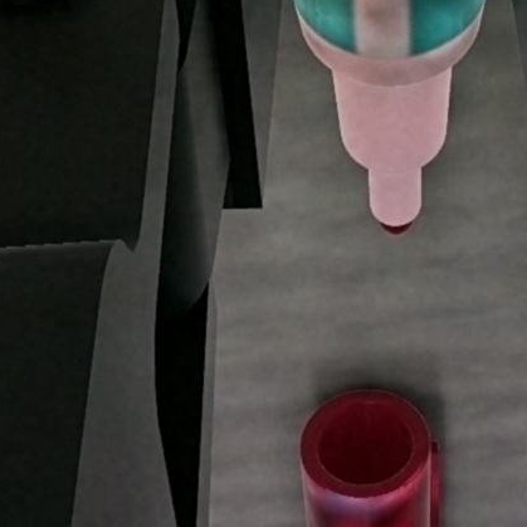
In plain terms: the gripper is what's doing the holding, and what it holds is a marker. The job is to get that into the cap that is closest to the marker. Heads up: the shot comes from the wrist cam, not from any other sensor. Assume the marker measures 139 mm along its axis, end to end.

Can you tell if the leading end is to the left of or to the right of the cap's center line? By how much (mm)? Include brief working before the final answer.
Leading end at (396, 226), cap at (365, 440)
Gap along the axis ≈ 36.7 mm
Pushed straight in, it lands at (402, 457)
Its miss has a component of 36.9 px to the right
Scale that way ≈ 8.46 px/mm
Offset = 36.9 / 8.46 = 4.4 mm
So: right, 4.4 mm
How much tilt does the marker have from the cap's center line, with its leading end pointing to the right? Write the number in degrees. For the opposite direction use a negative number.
0
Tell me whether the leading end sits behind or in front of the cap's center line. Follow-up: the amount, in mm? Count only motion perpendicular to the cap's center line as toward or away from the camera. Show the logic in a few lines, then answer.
Leading end at (396, 226), cap at (365, 440)
Gap along the axis ≈ 36.7 mm
Pushed straight in, it lands at (402, 457)
Its miss has a component of 18.8 px toward the viewer
Scale that way ≈ 7.16 px/mm
Offset = 18.8 / 7.16 = 2.6 mm
So: in front, 2.6 mm
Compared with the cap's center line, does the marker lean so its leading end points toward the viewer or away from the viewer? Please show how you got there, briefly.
If it were straight, the marker would be seen about 46° from end-on
It's seen about 29° from end-on
Its tail end leans 46 - 29 = 17° toward the viewer, so its leading end points away from the viewer
So: away
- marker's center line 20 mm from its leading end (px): (393, 121)
